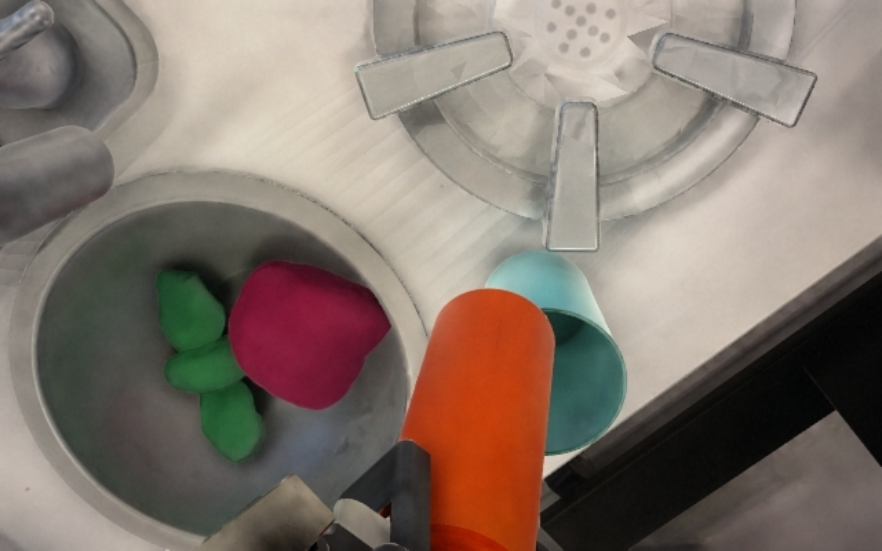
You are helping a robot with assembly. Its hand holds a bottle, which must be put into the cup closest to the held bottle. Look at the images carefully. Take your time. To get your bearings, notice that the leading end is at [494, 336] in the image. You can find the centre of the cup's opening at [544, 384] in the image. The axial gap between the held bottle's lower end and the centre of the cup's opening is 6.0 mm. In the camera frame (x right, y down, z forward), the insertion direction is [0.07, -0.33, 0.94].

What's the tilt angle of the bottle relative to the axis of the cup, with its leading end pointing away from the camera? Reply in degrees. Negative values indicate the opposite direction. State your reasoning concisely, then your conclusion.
Leading end at [494, 336]
50 mm back along its center line: [468, 467]
If it were straight, that would be at [491, 426]
The difference has a component of 44.1 px away from the camera
At about 3.9 px/mm, that's 44.1 / 3.9 = 11.3 mm
Its rear end leans asin(11.3 / 50) = 13° that way, so its leading end points toward the camera
So: -13
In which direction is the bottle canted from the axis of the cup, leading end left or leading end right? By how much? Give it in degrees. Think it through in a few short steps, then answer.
Leading end at [494, 336]
50 mm back along its center line: [468, 467]
If it were straight, that would be at [491, 426]
The difference has a component of 26.9 px left
At about 4.43 px/mm, that's 26.9 / 4.43 = 6.1 mm
Its rear end leans asin(6.1 / 50) = 7° that way, so its leading end points right
So: Right, 7°
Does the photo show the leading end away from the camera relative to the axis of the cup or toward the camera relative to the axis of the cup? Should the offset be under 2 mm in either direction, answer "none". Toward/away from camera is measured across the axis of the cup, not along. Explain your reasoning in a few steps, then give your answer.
Leading end at [494, 336], cup at [544, 384]
Gap along the axis ≈ 6.0 mm
Pushed straight in, it lands at [494, 328]
Its miss has a component of 58.1 px toward the camera
Scale that way ≈ 3.19 px/mm
Offset = 58.1 / 3.19 = 18.2 mm
So: Toward
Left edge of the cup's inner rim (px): [466, 387]
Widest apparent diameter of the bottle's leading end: 122 px
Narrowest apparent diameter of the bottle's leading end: 96 px
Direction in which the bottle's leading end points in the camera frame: [0.17, -0.54, 0.83]
